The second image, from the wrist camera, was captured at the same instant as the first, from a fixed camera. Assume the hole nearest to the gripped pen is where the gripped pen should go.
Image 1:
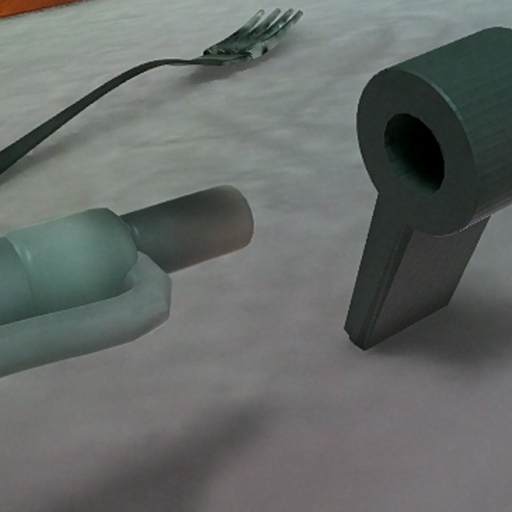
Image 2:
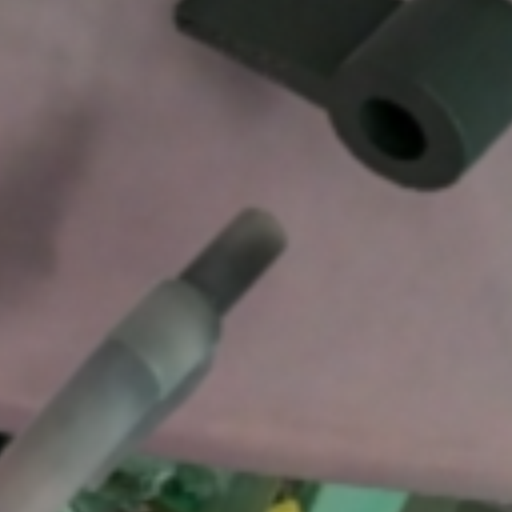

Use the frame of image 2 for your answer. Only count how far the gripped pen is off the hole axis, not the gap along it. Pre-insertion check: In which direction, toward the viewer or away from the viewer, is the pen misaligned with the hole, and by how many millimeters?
Toward the viewer, 3 mm
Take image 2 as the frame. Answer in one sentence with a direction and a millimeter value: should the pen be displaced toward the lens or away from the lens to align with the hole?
It should be displaced 3 mm away from the lens.
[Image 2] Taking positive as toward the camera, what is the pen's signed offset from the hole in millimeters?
+3 mm
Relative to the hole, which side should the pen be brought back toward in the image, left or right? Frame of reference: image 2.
Right
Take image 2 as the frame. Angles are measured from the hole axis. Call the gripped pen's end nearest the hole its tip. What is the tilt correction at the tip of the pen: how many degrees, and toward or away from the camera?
4° toward the camera
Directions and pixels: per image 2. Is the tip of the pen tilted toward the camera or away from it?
away
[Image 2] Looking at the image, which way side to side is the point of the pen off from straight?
Left
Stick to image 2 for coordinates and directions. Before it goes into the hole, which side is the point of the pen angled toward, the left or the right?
It's angled toward the left.
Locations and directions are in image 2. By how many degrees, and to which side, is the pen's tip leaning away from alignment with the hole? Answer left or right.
3 degrees, left
